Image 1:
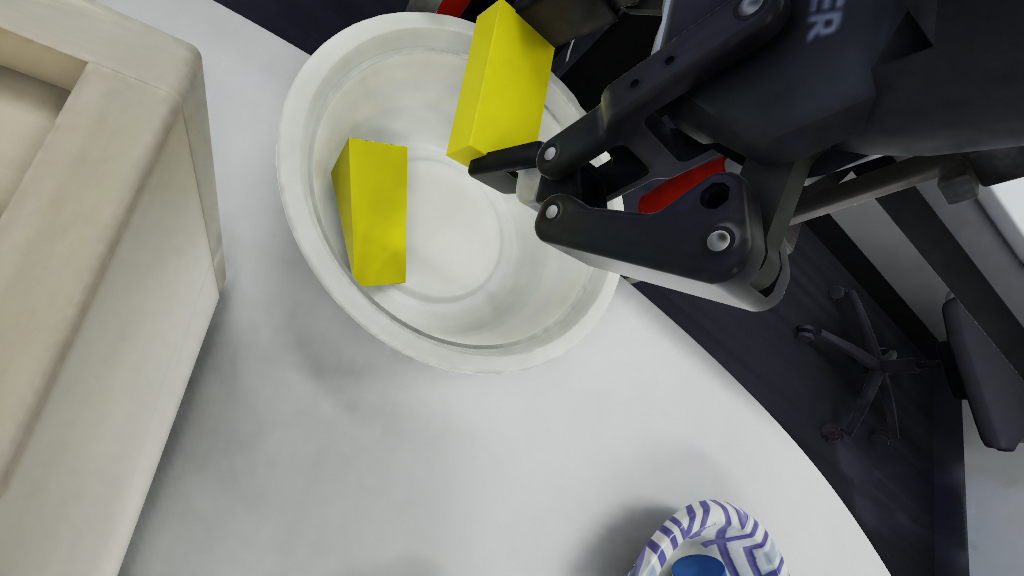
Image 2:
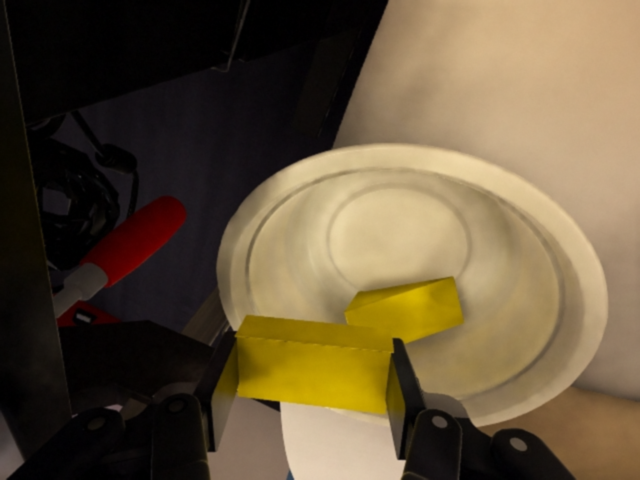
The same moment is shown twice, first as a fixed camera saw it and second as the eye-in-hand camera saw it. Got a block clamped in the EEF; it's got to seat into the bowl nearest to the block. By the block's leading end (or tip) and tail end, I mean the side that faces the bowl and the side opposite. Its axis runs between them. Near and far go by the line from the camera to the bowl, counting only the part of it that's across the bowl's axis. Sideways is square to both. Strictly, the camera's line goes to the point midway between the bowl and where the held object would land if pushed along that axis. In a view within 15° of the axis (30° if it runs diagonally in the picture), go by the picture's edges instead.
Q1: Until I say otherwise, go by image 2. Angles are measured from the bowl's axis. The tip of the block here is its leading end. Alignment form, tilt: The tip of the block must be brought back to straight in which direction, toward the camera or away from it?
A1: The tip must be brought back 14° toward the camera.
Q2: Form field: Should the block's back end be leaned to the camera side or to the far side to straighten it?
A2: The back end should be leaned 14° to the far side.
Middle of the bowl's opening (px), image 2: (384, 325)
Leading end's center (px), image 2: (316, 351)
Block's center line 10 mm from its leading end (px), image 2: (313, 367)
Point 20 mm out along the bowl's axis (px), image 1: (512, 162)
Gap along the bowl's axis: 13.3 mm
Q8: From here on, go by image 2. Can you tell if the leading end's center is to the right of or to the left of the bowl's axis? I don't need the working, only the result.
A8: Left
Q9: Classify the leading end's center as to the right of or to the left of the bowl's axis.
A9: Left
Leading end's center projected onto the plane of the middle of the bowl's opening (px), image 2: (323, 327)
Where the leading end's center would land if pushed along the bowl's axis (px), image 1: (476, 121)
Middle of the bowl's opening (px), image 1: (487, 184)
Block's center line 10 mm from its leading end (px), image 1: (507, 95)
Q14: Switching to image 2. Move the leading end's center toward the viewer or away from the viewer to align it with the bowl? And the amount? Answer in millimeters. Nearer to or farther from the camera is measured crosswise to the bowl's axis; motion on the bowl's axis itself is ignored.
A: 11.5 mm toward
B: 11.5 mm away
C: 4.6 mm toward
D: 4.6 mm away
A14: A
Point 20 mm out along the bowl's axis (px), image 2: (379, 364)
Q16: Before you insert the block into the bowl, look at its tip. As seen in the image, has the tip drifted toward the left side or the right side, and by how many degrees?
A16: The left side, 6 degrees
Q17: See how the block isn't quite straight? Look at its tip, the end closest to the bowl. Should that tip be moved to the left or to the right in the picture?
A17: Right
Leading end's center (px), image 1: (491, 104)
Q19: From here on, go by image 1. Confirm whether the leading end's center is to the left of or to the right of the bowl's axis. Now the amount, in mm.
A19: Left, 20.9 mm
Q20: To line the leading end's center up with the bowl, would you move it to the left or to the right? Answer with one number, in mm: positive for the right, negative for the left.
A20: 20.9
